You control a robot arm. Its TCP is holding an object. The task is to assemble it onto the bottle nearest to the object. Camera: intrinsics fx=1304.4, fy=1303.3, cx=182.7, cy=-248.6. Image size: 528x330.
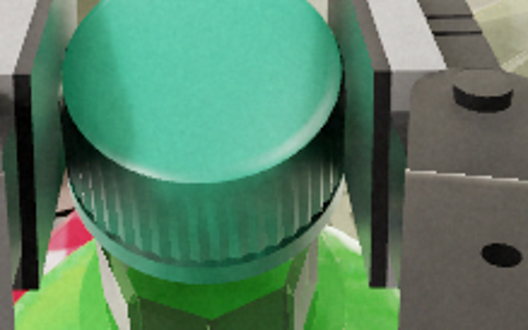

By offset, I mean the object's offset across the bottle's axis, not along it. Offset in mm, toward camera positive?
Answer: -1.5 mm
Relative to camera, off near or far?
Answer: Far
